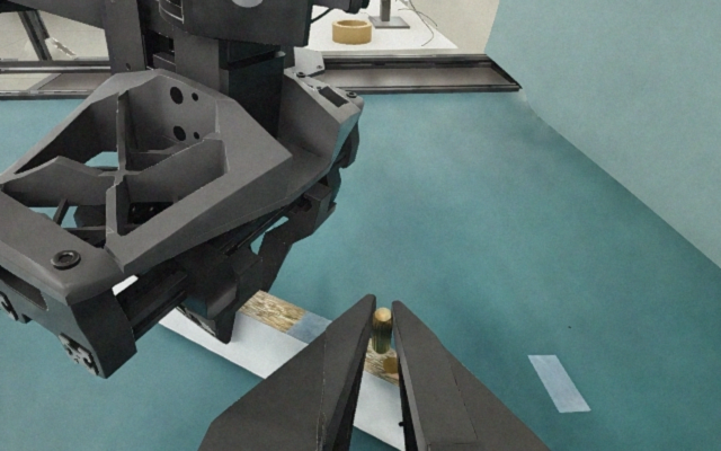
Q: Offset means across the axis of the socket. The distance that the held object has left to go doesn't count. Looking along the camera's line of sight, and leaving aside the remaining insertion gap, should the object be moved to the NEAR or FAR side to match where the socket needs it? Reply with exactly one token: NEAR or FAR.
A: NEAR
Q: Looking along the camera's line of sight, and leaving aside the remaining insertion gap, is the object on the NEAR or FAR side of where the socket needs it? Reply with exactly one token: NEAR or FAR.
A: FAR
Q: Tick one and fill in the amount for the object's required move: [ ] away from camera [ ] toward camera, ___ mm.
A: Toward camera, 1.6 mm
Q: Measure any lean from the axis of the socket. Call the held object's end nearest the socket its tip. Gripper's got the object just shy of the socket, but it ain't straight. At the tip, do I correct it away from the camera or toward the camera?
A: Toward
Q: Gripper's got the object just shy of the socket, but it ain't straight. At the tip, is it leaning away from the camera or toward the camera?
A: Away
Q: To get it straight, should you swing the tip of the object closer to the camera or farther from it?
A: closer
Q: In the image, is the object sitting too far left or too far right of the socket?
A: Left
